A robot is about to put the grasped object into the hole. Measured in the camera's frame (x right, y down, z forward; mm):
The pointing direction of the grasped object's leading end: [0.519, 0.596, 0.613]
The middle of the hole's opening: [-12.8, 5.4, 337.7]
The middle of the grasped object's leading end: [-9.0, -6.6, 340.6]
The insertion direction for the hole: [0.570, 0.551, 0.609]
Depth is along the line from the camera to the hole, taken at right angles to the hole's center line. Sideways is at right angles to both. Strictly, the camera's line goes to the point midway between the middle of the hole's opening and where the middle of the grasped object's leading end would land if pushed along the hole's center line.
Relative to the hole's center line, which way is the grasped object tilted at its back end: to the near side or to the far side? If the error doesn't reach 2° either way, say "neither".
neither
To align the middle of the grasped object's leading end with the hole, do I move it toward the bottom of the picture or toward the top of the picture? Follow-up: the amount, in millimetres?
Down, 11.4 mm
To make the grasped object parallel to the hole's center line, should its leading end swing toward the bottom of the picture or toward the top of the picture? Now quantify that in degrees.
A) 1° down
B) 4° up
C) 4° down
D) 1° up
B
